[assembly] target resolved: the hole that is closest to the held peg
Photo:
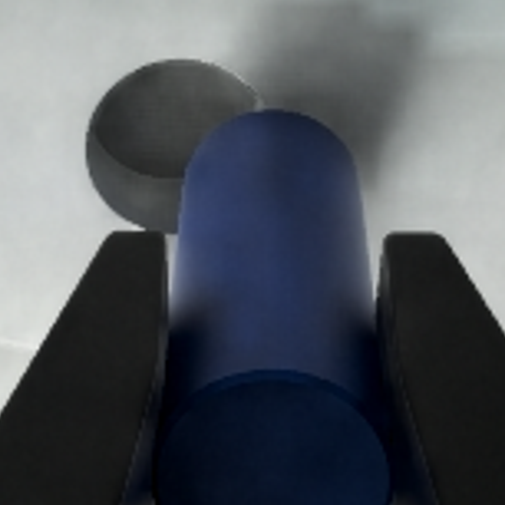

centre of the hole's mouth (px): (179, 148)
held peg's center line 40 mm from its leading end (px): (271, 412)
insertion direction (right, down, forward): [-0.05, -0.43, 0.90]
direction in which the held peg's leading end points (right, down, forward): [0.06, -0.44, 0.90]
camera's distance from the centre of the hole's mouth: 15.5 cm
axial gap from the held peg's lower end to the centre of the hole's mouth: 1.9 mm
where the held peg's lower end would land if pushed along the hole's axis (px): (269, 183)
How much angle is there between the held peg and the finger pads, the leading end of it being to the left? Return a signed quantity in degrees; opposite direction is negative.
-1
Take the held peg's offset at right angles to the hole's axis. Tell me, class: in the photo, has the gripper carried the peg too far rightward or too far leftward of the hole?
It has carried it too far rightward.
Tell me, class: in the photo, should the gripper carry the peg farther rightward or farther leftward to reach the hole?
It should carry it farther leftward.
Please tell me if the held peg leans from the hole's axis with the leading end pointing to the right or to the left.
right
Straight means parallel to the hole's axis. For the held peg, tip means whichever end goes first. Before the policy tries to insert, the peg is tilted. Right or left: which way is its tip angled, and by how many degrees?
Right, 6 degrees
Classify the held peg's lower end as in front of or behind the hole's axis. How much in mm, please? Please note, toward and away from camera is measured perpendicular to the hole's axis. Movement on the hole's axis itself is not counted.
behind, 5.4 mm
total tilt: 6°
